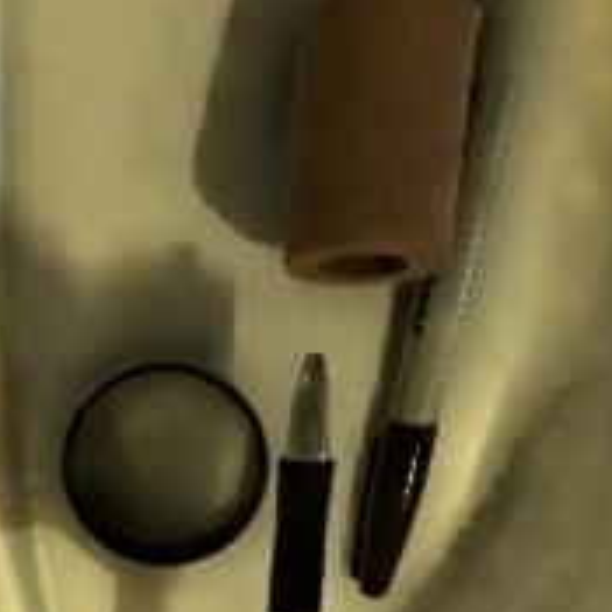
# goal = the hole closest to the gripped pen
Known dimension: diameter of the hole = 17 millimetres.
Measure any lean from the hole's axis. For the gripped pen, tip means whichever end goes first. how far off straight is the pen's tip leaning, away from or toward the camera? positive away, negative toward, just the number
-8°
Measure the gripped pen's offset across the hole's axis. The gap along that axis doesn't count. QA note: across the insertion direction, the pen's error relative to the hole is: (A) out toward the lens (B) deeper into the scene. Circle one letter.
A
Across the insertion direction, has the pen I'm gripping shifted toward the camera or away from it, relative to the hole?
It has shifted toward the camera.
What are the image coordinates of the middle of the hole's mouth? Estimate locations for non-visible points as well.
(363, 266)
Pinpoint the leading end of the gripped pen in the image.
(315, 353)
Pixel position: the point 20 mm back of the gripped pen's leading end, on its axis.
(306, 462)
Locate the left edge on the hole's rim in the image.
(318, 268)
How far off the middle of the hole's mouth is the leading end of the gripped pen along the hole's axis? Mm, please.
17 mm
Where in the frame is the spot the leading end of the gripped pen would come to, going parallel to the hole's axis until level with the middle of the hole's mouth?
(323, 252)
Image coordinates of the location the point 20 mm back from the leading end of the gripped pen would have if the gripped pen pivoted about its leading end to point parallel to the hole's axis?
(306, 463)
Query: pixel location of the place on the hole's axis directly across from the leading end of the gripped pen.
(354, 361)
